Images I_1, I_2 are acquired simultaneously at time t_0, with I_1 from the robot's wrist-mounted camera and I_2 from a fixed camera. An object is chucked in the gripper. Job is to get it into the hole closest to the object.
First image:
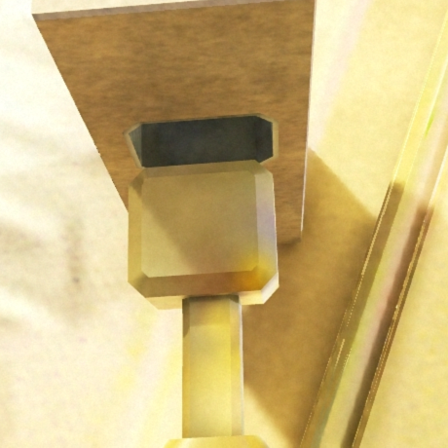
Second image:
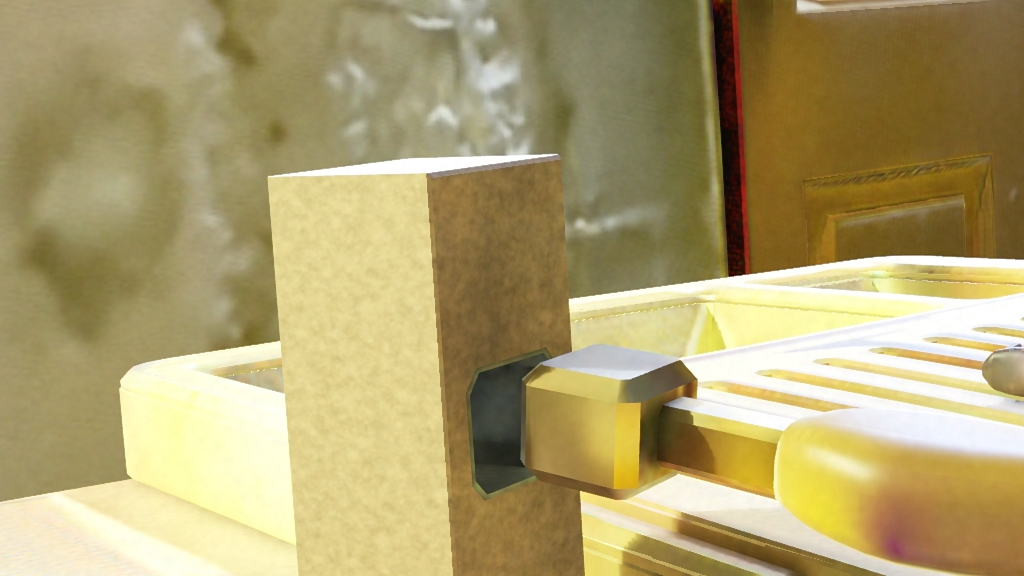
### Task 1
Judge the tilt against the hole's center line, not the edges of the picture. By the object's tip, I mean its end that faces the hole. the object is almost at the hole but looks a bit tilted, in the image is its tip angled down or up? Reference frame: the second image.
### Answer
its tip is angled up.
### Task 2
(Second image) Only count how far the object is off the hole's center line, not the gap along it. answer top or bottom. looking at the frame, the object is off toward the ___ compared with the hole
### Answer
top
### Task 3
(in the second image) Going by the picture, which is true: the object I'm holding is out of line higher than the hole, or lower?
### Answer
higher
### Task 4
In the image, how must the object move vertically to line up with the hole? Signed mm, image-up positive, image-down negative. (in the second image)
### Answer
-3.0 mm
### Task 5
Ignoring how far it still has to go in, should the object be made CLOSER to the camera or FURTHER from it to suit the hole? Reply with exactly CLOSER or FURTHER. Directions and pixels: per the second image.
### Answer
FURTHER
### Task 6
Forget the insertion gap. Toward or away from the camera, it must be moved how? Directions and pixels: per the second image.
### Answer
Away from the camera
